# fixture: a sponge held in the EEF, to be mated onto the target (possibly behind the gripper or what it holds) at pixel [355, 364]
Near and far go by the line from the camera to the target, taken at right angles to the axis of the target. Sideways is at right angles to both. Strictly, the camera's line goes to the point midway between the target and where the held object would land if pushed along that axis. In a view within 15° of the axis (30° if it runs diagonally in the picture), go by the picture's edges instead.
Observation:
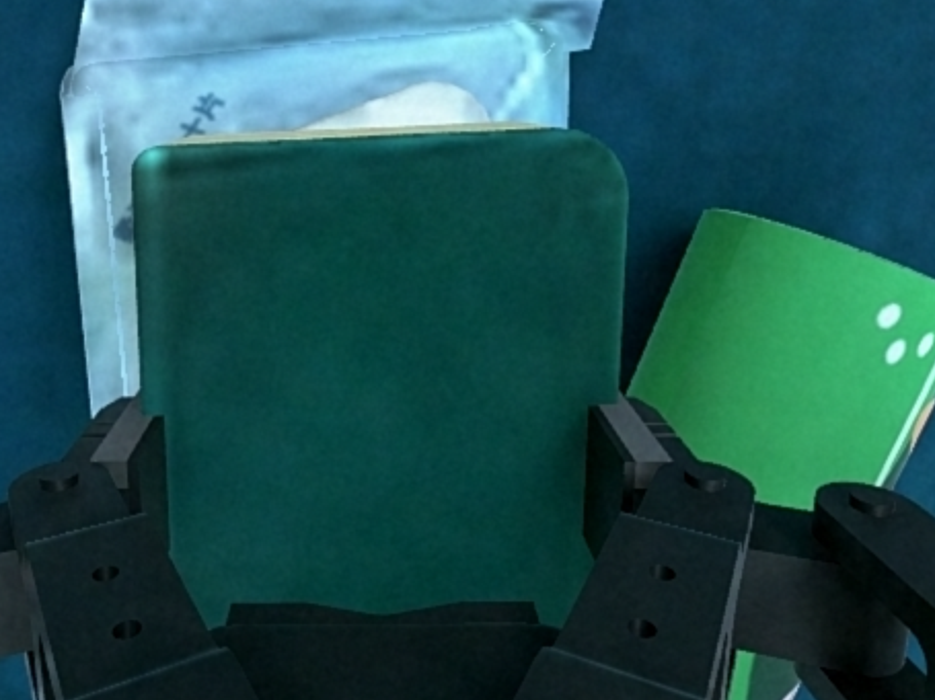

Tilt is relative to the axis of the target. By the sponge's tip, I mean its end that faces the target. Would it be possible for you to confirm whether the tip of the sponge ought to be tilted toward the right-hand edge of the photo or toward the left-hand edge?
It ought to be tilted toward the left-hand edge.

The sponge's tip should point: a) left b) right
a
